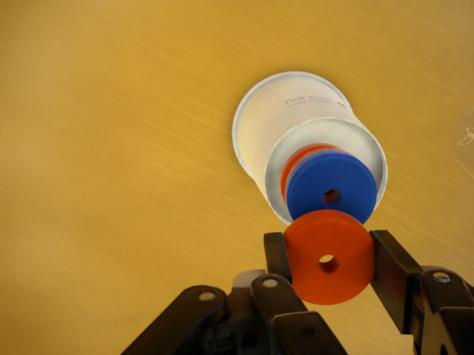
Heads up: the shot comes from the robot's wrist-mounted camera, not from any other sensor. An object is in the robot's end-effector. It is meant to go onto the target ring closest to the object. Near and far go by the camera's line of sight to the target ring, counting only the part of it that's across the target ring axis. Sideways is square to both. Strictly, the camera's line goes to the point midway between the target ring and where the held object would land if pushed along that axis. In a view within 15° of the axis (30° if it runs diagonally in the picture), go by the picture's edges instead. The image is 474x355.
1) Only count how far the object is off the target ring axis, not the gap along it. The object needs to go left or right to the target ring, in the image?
Right

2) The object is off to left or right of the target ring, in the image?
Left

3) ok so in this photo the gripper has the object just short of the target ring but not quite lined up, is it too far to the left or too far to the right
too far to the left

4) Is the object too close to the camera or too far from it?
Too far

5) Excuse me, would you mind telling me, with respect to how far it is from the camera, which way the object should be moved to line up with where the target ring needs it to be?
Nearer the camera

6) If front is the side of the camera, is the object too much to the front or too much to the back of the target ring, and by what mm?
Too much to the back, 13.4 mm.
